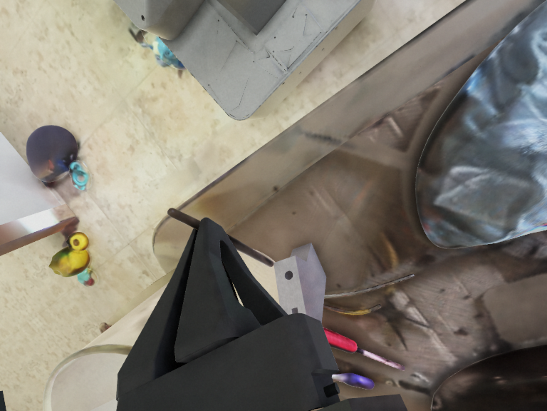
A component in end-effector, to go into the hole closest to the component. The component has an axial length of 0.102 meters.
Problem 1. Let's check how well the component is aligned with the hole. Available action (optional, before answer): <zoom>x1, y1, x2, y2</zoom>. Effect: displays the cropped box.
<zoom>240, 210, 340, 310</zoom>
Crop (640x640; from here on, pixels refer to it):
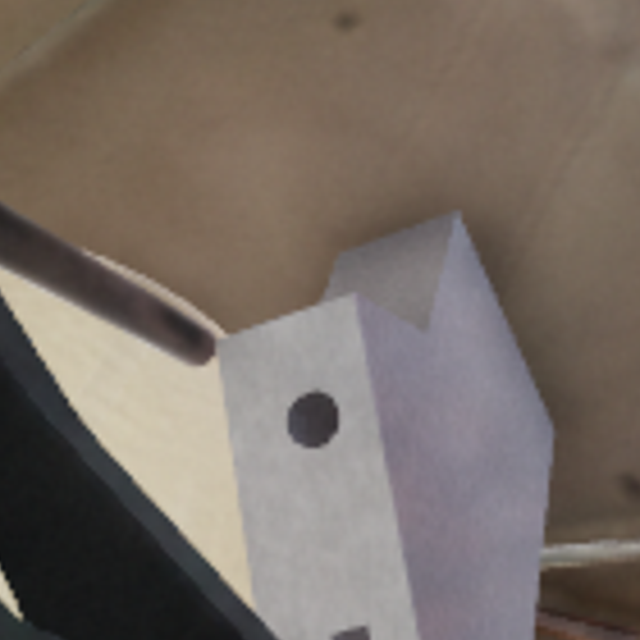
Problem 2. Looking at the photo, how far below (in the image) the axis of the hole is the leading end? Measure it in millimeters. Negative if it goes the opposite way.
-2.0
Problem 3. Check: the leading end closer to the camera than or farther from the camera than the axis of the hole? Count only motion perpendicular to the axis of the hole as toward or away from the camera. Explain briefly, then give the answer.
Leading end at (206,351), hole at (313,419)
Gap along the axis ≈ 16.1 mm
Pushed straight in, it lands at (271,382)
Its miss has a component of 52.7 px farther from the camera
Scale that way ≈ 7.19 px/mm
Offset = 52.7 / 7.19 = 7.3 mm
Answer: farther
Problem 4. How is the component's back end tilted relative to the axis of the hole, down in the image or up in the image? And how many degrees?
up, 1°
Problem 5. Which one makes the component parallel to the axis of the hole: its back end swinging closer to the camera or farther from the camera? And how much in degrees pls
farther, 1°
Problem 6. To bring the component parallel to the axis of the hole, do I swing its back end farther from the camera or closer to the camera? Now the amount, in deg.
farther, 1°
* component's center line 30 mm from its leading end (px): (67,279)
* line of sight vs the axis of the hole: 30°
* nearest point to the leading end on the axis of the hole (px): (248,390)
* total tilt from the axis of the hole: 2°
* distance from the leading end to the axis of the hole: 7.6 mm
